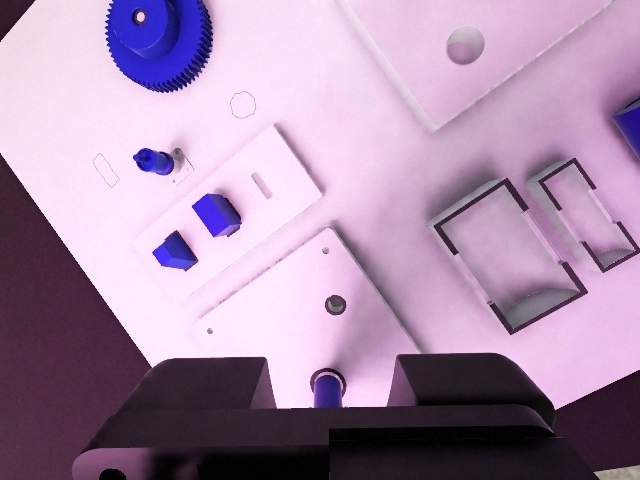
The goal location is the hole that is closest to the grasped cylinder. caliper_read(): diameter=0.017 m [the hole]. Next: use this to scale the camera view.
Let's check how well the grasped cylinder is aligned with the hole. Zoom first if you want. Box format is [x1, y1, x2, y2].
[280, 320, 380, 420]
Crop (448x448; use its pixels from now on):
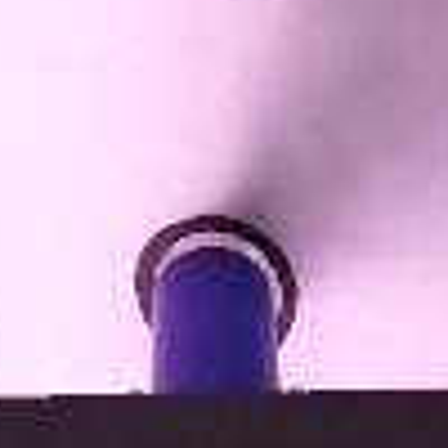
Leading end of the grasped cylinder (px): (212, 298)
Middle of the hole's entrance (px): (216, 293)
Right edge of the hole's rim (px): (280, 310)
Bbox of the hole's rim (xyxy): [153, 232, 281, 353]
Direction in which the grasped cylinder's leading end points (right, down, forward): [0.00, -0.16, 0.99]
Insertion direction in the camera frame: [0.15, -0.11, 0.98]
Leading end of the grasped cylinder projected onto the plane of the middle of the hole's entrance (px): (216, 279)
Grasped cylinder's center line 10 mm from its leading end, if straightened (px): (202, 348)
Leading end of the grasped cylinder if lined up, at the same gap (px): (212, 312)
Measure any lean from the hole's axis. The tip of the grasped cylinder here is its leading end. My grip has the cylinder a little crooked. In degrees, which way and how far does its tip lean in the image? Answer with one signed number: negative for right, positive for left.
8.9°
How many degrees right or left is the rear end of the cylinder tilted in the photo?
8.9° right.
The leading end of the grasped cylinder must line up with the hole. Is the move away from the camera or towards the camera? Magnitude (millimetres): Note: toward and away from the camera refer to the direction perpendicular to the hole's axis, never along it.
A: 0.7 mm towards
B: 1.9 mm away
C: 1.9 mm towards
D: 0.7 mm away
B
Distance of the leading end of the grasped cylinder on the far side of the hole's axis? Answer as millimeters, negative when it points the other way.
-1.9
